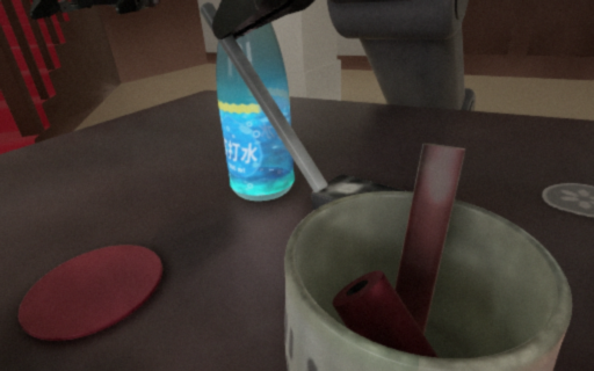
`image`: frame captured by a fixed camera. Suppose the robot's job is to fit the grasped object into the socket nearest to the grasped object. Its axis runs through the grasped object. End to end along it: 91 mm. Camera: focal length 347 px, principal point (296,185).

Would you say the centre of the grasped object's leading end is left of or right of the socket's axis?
Right

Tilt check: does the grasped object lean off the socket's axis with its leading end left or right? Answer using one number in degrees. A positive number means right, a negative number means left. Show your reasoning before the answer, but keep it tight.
Leading end at (321,189)
50 mm back along its center line: (257,87)
If it were straight, that would be at (256,87)
The difference has a component of 1.0 px right
At about 2.42 px/mm, that's 1.0 / 2.42 = 0.4 mm
Its back end leans asin(0.4 / 50) = 0° that way
So: 0

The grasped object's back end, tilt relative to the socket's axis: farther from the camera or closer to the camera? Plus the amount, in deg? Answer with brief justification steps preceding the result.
If it were straight, the grasped object would be seen about 90° from end-on
It's seen about 91° from end-on
Its back end leans 91 - 90 = 1° farther from the camera, so its leading end points closer to the camera
So: 1° farther

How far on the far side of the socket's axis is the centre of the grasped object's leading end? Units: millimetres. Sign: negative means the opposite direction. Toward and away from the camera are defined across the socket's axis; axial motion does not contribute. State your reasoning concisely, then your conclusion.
Leading end at (321,189), socket at (357,287)
Gap along the axis ≈ 40.2 mm
Pushed straight in, it lands at (376,273)
Its miss has a component of 1.0 px farther from the camera
Scale that way ≈ 0.72 px/mm
Offset = 1.0 / 0.72 = 1.4 mm
So: +1.4

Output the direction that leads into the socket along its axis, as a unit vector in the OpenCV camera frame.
[0.54, 0.84, -0.05]

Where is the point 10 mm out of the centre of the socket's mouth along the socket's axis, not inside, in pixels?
(343,266)

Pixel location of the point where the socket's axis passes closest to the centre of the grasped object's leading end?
(302,202)

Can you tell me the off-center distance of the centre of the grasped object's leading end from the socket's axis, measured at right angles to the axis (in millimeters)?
9.6
